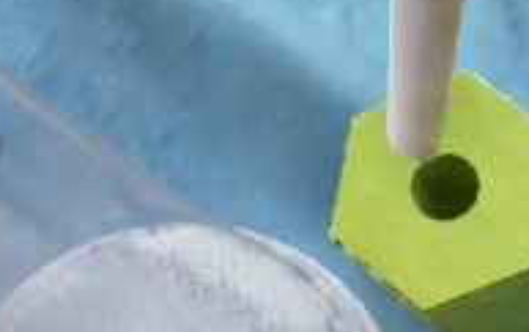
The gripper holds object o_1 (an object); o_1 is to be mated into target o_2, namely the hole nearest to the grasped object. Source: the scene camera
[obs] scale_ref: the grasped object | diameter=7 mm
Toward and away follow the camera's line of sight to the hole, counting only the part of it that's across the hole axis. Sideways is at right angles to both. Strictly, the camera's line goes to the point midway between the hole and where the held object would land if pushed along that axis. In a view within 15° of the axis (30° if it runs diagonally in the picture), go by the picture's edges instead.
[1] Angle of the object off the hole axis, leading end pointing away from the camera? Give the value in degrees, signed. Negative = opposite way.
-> 6.1
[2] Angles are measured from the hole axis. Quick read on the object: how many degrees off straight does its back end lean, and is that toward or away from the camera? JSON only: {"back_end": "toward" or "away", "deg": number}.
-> {"back_end": "toward", "deg": 6.1}
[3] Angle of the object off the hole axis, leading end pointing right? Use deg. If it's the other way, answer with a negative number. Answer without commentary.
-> -10.9
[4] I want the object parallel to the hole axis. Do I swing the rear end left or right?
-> Left
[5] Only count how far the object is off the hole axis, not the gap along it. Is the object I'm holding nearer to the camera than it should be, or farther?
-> It's farther than it should be.
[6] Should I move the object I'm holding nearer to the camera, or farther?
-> I should move it nearer.
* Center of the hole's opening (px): (444, 187)
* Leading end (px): (415, 135)
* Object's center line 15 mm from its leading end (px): (419, 91)
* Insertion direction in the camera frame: [0.23, 0.21, 0.95]
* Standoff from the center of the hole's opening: 10.4 mm
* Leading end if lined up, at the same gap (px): (431, 163)
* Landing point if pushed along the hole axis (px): (430, 161)
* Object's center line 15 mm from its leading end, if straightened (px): (390, 91)
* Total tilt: 12.5 degrees
